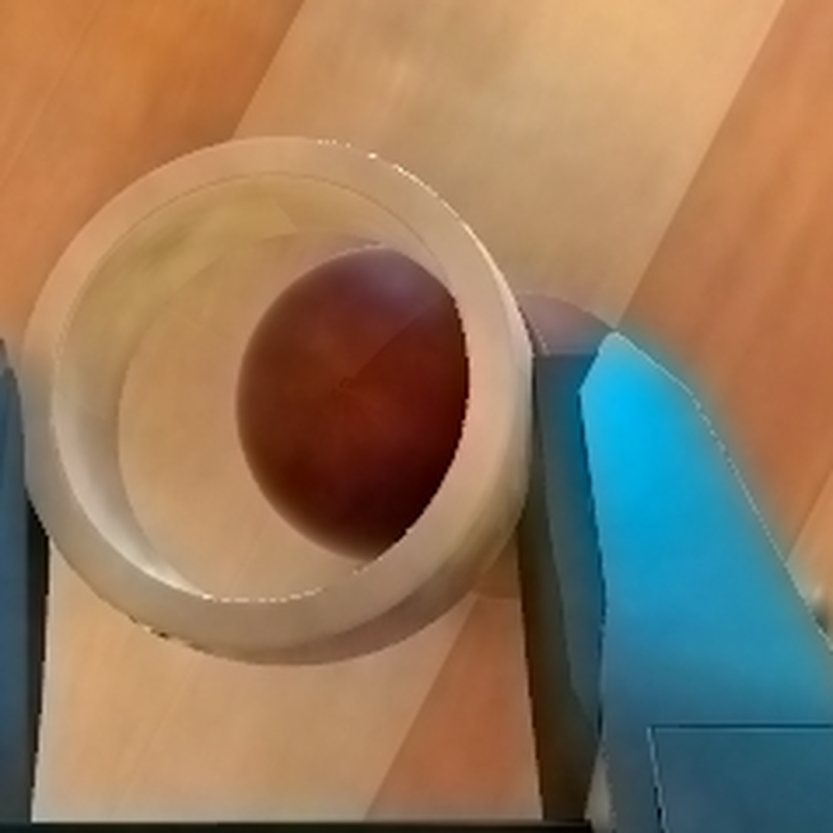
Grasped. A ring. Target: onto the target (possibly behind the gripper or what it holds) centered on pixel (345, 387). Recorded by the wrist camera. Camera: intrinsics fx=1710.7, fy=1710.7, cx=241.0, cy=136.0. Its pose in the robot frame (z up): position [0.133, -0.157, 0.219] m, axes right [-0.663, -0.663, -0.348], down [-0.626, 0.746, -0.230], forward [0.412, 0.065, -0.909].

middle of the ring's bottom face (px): (302, 418)
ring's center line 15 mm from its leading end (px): (255, 380)
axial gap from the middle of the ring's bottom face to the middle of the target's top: 0.004 m
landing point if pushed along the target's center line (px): (315, 422)
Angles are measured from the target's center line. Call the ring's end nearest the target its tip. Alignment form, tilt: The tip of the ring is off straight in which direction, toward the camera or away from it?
The tip is off straight by 2° away from the camera.
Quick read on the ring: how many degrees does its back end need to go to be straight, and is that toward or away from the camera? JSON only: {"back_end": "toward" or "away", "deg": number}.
{"back_end": "away", "deg": 2}
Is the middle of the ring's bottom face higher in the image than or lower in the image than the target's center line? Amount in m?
lower, 0.004 m
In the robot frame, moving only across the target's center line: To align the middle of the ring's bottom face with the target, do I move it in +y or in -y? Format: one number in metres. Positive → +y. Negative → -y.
-0.004
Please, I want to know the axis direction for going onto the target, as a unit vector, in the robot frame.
[0.00, 0.00, -1.00]
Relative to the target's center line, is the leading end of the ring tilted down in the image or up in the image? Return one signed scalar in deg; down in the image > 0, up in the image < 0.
8
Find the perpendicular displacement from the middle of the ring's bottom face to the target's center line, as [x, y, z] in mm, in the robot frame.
[0.1, -4.0, 0.0]
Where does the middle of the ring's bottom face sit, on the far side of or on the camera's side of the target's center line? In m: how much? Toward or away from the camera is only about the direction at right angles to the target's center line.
far side, 0.002 m
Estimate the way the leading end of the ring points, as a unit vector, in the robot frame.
[-0.03, 0.14, -0.99]
